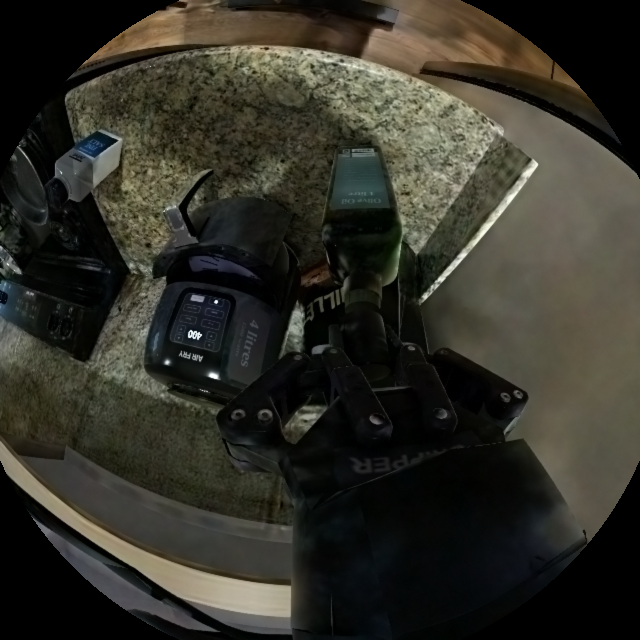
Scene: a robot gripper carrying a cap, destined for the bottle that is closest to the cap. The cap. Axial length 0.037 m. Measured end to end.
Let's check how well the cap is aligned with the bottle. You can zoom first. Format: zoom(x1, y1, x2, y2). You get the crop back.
zoom(280, 250, 440, 410)
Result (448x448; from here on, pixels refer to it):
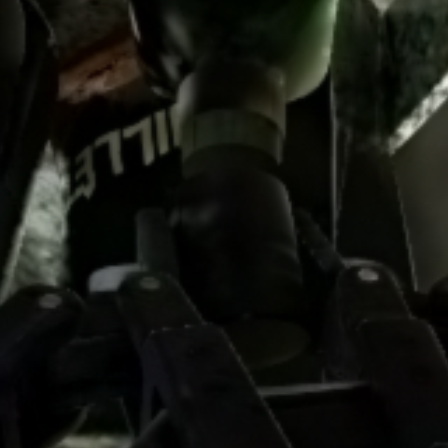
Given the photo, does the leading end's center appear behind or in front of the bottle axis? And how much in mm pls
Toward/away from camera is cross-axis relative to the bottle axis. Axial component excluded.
In front, 13.4 mm
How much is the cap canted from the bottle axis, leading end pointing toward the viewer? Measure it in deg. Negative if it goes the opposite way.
-4.5
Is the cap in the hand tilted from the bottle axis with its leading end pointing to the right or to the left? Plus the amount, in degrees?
Left, 7.9°
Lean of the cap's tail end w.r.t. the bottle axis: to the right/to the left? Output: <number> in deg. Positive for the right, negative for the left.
7.9
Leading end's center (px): (225,206)
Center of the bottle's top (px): (230,172)
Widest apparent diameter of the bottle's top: 99 px
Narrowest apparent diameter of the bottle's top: 54 px
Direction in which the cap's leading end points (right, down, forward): [-0.02, -0.81, 0.59]
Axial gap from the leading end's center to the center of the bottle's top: 18.6 mm
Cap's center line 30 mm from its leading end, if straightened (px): (221,322)
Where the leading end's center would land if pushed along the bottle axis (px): (226,143)
